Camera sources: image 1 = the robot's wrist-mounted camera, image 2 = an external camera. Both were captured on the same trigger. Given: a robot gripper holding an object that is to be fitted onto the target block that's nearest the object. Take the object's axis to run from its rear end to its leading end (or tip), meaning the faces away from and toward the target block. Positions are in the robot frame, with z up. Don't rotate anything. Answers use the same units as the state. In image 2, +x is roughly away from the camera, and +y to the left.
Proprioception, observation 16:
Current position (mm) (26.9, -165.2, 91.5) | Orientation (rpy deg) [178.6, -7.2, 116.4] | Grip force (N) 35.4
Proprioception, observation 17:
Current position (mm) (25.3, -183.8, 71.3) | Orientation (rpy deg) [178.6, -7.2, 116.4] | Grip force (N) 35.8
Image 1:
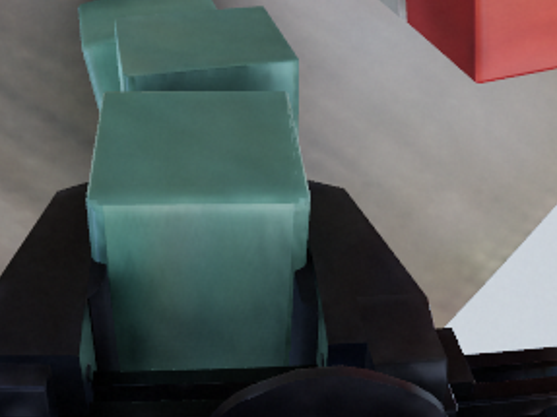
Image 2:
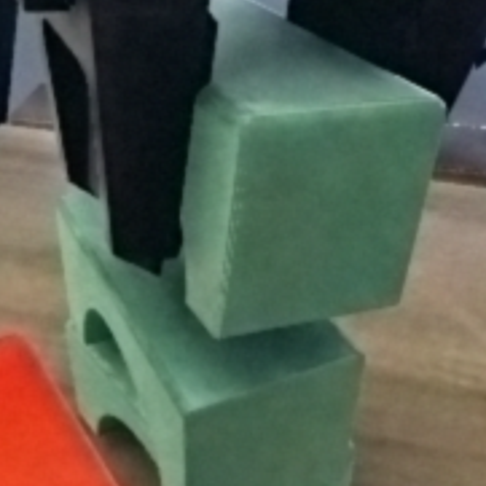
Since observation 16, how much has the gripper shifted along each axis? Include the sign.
(-1.6, -18.6, -20.2)
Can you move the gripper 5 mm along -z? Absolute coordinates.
(25.3, -183.8, 66.3)
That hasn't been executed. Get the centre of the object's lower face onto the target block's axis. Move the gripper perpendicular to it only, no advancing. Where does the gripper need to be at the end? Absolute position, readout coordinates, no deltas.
(23.4, -179.7, 71.3)
